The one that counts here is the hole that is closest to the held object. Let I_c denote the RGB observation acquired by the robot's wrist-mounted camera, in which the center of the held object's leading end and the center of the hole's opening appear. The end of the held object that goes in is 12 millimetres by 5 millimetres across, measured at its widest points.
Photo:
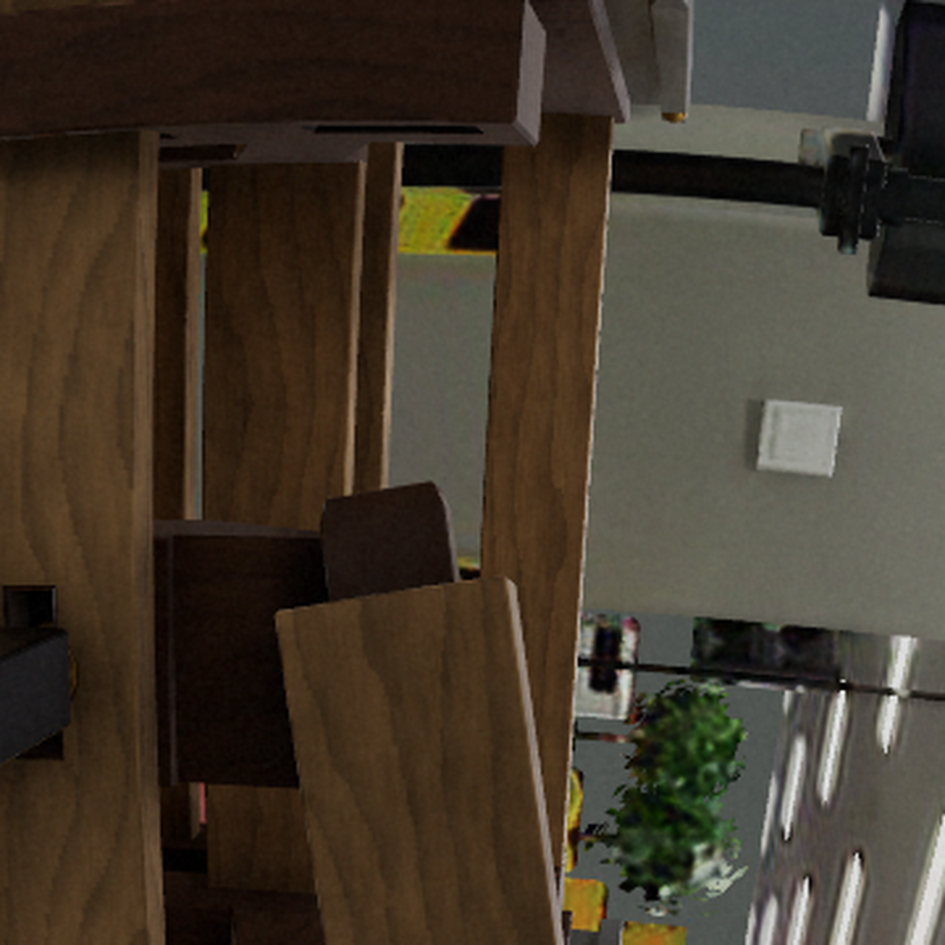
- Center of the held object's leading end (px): (381, 491)
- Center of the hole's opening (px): (391, 129)
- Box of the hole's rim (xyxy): [304, 126, 477, 133]
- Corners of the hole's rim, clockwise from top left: (304, 126), (469, 127), (477, 133), (318, 132)
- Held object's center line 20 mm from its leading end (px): (410, 695)
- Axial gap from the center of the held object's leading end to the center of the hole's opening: 0.035 m
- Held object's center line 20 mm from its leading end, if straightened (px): (376, 691)
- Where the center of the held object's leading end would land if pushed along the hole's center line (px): (398, 134)

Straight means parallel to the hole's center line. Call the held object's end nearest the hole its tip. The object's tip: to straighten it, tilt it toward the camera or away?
Toward, by 15.5°.

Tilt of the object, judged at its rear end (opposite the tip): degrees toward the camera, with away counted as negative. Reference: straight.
15.5°

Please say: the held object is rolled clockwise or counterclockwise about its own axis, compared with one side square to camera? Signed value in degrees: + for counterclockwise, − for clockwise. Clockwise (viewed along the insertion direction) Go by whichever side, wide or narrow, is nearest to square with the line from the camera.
8.9

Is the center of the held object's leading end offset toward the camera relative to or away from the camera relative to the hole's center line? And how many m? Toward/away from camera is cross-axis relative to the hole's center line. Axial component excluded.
Hard to tell from this view: somewhere between 0.002 m toward and 0.009 m away. A closer look or another angle would help.

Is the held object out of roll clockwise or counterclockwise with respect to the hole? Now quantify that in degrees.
Clockwise, 1.3°

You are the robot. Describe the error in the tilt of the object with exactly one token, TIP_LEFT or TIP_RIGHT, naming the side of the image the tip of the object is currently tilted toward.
TIP_LEFT
